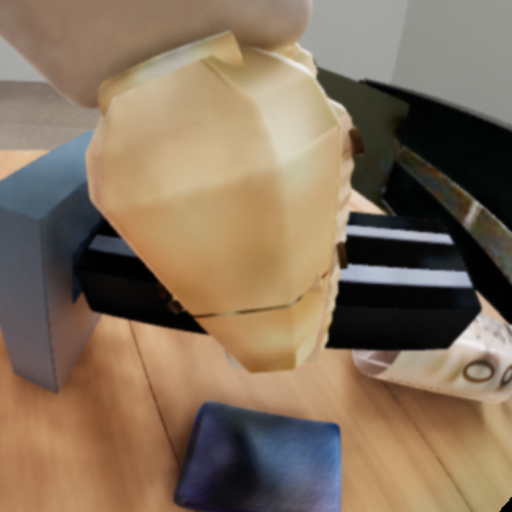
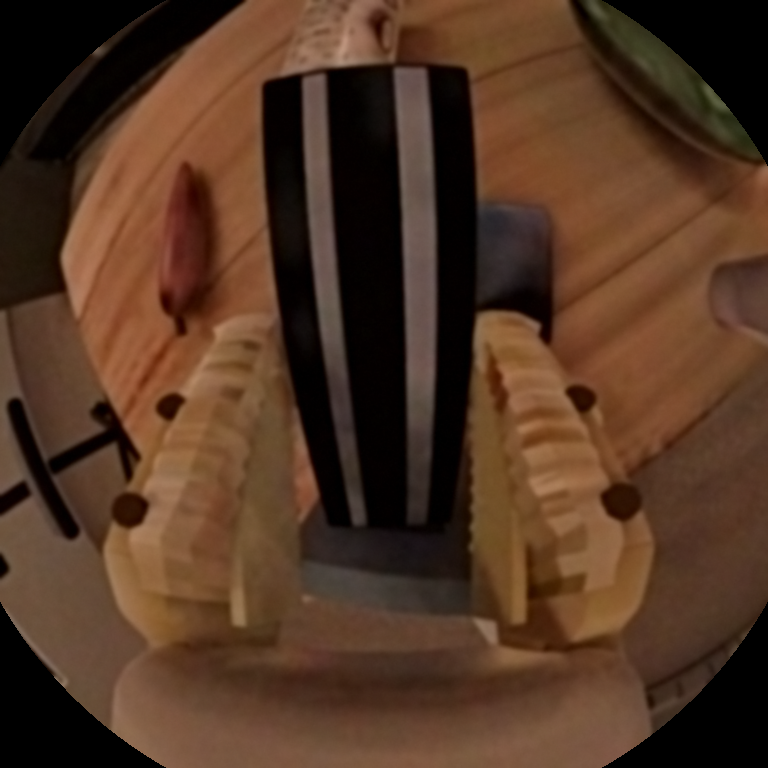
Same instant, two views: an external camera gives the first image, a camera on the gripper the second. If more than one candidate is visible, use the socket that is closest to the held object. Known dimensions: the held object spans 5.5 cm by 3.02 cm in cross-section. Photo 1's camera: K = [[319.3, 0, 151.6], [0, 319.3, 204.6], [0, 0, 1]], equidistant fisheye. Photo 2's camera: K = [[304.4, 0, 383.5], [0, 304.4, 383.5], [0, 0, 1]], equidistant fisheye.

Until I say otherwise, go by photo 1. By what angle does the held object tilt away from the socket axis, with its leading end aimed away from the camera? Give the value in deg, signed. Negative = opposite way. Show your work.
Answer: If it were straight, the held object would be seen about 75° from end-on
It's seen about 65° from end-on
Its rear end leans 75 - 65 = 10° towards the camera, so its leading end points away from the camera
So: 10

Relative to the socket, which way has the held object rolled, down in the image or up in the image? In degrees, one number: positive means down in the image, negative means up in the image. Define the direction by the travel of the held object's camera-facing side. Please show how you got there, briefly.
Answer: Across its leading end, its midline runs from (80, 291) to (127, 212)
Matched to the socket, that would run from (77, 282) to (128, 220)
So it's rolled about 11° down in the image
So: 11
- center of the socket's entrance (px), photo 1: (99, 245)
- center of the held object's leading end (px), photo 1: (106, 247)
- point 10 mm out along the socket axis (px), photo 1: (118, 251)
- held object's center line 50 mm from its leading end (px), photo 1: (212, 262)
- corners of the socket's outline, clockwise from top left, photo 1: (123, 192), (117, 240), (72, 306), (72, 252)
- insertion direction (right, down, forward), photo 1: [-0.95, -0.26, 0.16]
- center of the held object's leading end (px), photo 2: (389, 503)
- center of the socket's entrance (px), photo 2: (389, 508)
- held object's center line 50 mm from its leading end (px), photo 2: (384, 417)
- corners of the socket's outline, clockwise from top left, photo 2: (344, 486), (448, 493), (446, 534), (324, 522)
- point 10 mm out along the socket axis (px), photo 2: (388, 492)
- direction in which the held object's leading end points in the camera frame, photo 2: [0.05, 0.88, 0.47]
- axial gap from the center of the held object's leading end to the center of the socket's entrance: 3.7 mm
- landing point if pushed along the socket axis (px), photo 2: (389, 508)
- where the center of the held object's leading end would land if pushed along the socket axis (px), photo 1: (99, 245)
